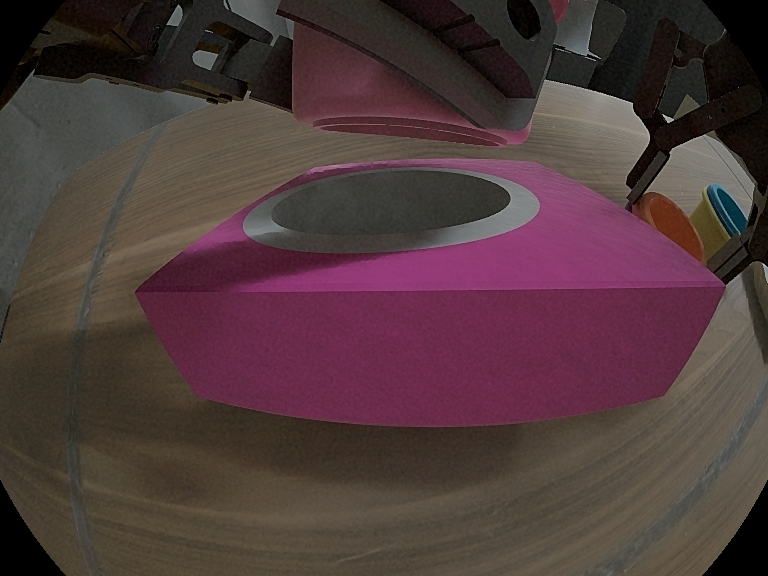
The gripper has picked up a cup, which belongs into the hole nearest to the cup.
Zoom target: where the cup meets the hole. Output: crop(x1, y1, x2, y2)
crop(140, 0, 590, 450)
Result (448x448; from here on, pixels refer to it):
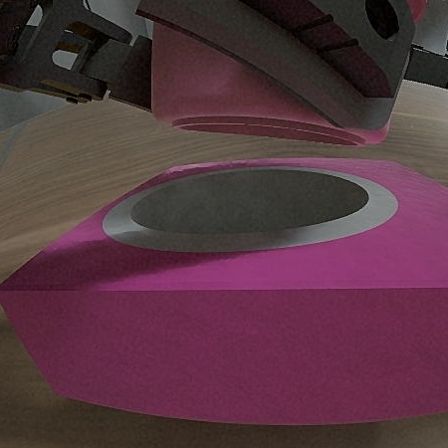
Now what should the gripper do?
Swing the cup's rear end 9° left and 5° to the near side, pivoting on its leading end. Move the cup 6 mm left. Then slide it straight in.
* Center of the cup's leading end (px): (268, 133)
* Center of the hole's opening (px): (248, 189)
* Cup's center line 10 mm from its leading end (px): (271, 96)
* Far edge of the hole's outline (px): (250, 170)
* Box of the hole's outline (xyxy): [130, 169, 369, 234]
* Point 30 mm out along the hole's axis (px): (239, 77)
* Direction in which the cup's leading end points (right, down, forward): [-0.07, 0.89, 0.45]
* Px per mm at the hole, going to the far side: 0.9
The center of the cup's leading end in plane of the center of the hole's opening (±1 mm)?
No
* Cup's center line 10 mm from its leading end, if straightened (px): (265, 95)
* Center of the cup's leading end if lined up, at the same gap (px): (243, 134)
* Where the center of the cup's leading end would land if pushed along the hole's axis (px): (271, 188)
